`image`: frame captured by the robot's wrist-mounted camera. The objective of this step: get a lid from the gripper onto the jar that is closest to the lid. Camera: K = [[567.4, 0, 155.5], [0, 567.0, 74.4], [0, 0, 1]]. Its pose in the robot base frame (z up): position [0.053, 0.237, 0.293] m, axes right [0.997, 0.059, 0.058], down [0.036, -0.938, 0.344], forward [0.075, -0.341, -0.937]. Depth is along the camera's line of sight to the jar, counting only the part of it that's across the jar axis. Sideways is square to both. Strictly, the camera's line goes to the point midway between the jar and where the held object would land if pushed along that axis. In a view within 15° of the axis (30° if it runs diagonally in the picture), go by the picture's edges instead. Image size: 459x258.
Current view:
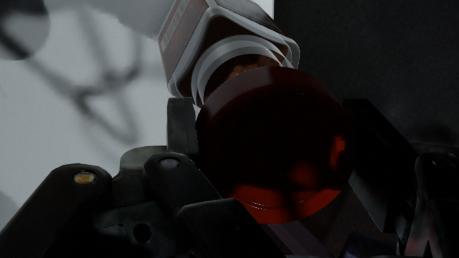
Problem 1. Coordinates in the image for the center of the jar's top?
(248, 97)
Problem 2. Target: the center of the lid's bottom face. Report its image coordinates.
(268, 135)
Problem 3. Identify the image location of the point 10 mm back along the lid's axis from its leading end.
(274, 152)
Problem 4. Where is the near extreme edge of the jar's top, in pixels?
(224, 53)
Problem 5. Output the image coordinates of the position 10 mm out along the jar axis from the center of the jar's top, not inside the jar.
(254, 108)
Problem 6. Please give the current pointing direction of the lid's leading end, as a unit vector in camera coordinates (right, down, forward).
[-0.01, -0.37, 0.93]
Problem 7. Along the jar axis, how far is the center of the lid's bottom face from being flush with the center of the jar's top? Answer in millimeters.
38.2 mm
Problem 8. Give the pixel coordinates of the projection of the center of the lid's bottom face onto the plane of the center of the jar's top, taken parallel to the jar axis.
(242, 88)
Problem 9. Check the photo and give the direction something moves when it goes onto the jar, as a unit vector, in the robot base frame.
[0.00, 0.00, -1.00]
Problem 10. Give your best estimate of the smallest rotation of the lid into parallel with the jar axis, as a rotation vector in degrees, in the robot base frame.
[-2, 3, 0]
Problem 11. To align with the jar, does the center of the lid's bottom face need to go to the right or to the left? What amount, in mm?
Right, 0.5 mm
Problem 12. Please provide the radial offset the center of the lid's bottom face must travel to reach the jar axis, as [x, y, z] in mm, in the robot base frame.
[2.8, -3.4, 0.0]
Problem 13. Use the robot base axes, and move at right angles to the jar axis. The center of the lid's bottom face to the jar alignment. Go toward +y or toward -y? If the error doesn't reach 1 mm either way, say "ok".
-y
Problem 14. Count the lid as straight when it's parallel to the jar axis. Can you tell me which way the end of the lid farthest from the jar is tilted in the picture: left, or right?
Left
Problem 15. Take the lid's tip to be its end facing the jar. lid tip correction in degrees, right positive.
-3
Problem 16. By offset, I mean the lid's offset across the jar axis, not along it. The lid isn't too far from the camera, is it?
No, it isn't.
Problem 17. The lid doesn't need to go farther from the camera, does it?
Yes, it does.
